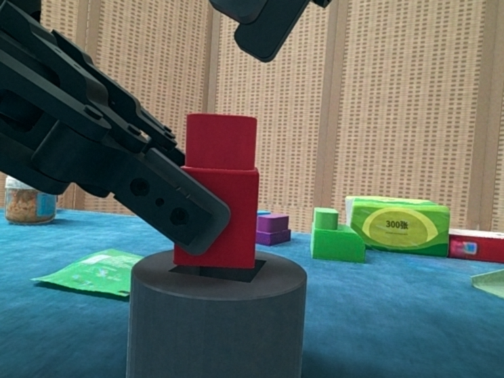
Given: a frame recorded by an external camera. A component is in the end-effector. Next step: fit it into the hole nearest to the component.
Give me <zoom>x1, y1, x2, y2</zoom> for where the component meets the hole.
<zoom>100, 90, 330, 320</zoom>
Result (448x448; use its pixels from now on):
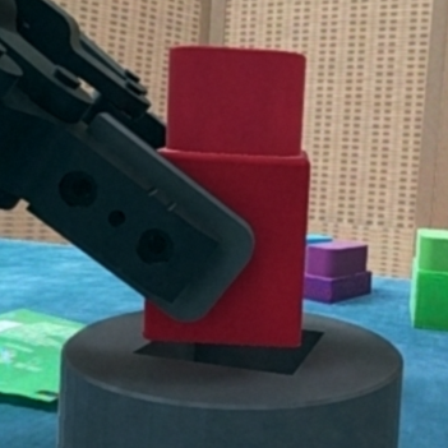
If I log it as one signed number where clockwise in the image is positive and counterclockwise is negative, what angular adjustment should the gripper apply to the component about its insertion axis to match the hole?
14.1°
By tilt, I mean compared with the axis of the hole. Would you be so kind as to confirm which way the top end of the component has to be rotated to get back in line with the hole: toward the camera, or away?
Away
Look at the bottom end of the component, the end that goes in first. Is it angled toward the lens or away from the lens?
away
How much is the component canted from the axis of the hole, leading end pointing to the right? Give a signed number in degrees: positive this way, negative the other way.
0.7
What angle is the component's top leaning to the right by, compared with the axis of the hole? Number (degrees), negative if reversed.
-0.7
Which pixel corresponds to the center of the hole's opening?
(237, 341)
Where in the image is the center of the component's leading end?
(229, 317)
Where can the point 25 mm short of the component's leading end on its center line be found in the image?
(234, 207)
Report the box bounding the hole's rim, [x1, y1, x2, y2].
[131, 316, 325, 375]
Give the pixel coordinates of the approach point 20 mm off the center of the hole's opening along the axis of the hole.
(242, 255)
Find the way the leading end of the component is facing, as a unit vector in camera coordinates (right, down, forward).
[-0.05, 0.99, 0.13]
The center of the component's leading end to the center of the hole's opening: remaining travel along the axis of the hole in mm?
6.2 mm
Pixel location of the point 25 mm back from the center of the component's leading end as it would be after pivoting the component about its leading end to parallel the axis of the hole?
(235, 206)
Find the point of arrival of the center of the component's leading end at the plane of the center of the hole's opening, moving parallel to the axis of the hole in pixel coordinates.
(228, 344)
